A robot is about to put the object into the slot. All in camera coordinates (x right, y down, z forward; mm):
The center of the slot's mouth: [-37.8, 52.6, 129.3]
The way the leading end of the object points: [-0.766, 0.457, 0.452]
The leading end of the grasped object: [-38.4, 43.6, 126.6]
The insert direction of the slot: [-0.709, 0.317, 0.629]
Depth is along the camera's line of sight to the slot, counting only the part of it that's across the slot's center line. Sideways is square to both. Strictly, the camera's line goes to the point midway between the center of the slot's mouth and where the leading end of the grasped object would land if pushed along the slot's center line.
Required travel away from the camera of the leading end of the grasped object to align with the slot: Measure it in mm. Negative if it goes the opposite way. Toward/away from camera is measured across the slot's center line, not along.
3.5
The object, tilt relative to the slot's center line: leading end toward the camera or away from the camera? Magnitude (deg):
Toward, 8.6 deg
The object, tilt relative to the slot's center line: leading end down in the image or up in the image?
Down
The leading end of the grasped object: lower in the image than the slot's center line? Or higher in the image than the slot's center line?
Higher
